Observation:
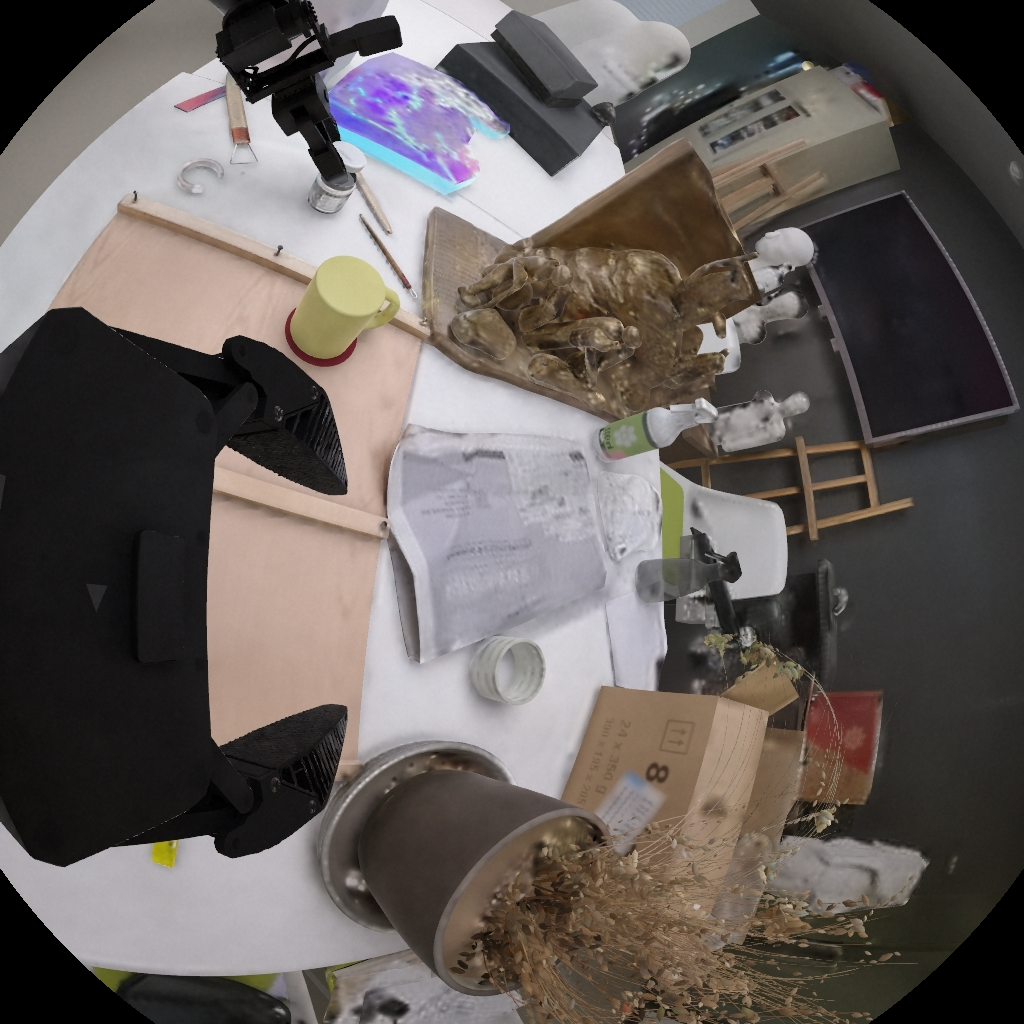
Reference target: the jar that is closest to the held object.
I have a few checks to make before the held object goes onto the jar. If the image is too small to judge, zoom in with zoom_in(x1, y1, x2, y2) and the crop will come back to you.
zoom_in(300, 100, 400, 200)
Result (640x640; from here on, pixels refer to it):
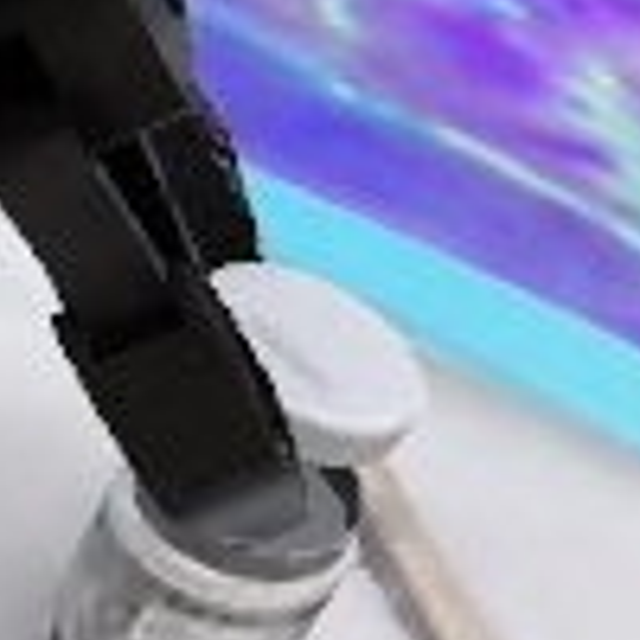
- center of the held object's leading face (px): [287, 378]
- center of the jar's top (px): [257, 479]
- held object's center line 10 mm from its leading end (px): [313, 347]
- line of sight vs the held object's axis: 60 degrees
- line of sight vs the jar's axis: 54 degrees
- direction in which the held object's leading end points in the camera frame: [-0.75, 0.20, 0.63]
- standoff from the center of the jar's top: 0.0134 m
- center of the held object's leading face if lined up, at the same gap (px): [283, 436]
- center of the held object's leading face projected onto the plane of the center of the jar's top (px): [261, 421]
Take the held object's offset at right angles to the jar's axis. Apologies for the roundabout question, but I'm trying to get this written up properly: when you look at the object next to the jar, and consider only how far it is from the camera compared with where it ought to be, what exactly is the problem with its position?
It's too far from the camera
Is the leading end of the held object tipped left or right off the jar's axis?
left
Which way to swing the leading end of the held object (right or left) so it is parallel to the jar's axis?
right
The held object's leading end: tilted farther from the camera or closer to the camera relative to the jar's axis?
closer
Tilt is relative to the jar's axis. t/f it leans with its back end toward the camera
false
